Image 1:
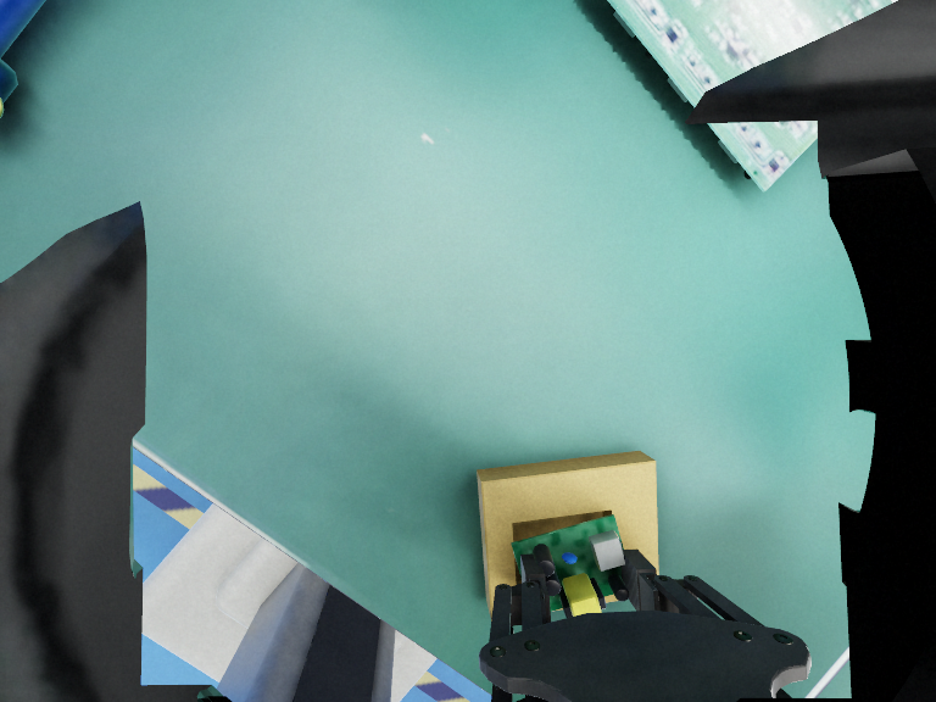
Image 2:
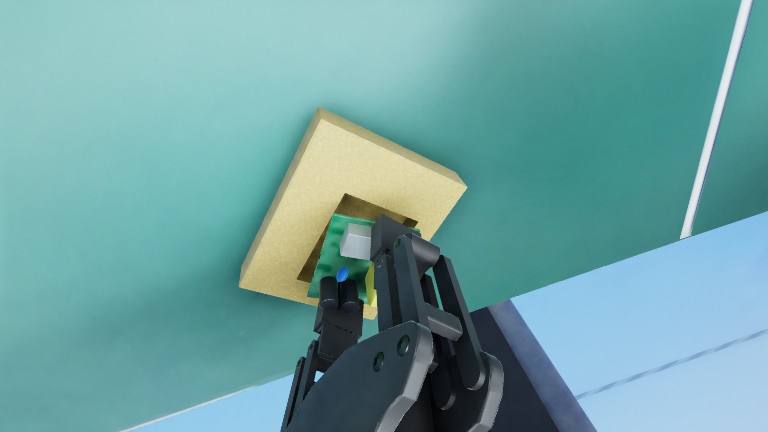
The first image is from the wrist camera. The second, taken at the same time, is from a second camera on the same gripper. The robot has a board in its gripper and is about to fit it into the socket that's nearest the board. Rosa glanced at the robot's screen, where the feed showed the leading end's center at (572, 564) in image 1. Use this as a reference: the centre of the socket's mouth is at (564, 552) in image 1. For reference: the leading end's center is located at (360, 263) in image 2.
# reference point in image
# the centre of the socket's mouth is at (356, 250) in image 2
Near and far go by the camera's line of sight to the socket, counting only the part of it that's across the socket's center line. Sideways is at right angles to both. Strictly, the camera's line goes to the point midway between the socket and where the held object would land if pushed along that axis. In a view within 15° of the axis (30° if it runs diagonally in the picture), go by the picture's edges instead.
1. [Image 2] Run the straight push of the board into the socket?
Not yet. Swing the board's back end 6° right and 5° to the near side, pivoting on its leading end. Turn it 12° clockwise, as seen from its back end. Then push it straight in.
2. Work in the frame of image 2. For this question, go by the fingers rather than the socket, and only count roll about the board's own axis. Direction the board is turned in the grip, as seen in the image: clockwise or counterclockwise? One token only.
counterclockwise
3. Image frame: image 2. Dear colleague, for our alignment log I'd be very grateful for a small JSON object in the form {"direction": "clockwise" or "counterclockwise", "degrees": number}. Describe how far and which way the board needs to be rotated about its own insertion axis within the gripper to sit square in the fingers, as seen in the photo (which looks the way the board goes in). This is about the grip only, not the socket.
{"direction": "clockwise", "degrees": 13}
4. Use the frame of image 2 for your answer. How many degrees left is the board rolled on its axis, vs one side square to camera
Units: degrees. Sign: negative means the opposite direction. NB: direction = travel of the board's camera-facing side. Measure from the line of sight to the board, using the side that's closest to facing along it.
-21
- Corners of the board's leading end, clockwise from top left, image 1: (510, 542), (613, 513), (633, 586), (532, 614)
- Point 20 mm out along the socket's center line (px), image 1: (580, 579)
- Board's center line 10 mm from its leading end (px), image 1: (578, 578)
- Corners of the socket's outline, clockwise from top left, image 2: (344, 192), (418, 221), (366, 298), (296, 279)
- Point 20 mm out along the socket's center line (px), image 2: (364, 280)
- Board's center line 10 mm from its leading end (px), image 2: (362, 281)
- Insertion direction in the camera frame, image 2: [-0.20, -0.54, 0.82]
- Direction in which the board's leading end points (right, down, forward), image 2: [-0.12, -0.62, 0.78]
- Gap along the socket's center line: 9 mm
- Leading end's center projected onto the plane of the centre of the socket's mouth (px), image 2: (357, 250)
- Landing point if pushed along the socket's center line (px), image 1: (565, 552)
